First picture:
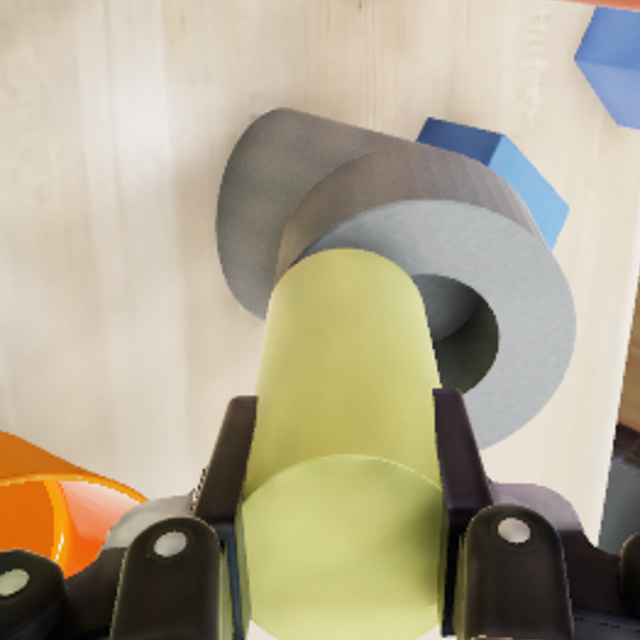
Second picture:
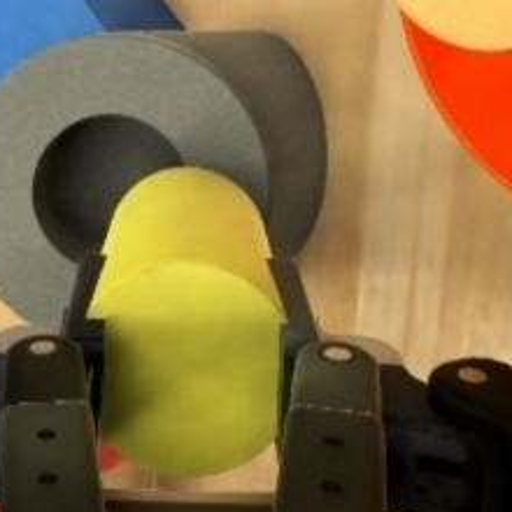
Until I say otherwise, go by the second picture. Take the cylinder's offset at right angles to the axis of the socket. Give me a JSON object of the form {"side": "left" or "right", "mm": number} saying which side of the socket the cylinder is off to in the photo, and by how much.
{"side": "right", "mm": 18.9}
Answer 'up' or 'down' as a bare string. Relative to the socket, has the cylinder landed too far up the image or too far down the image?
down
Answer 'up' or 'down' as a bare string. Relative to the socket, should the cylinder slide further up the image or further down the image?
up
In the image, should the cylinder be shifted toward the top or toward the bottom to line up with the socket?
Toward the top
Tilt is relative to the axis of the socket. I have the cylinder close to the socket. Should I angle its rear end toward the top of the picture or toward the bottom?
Top
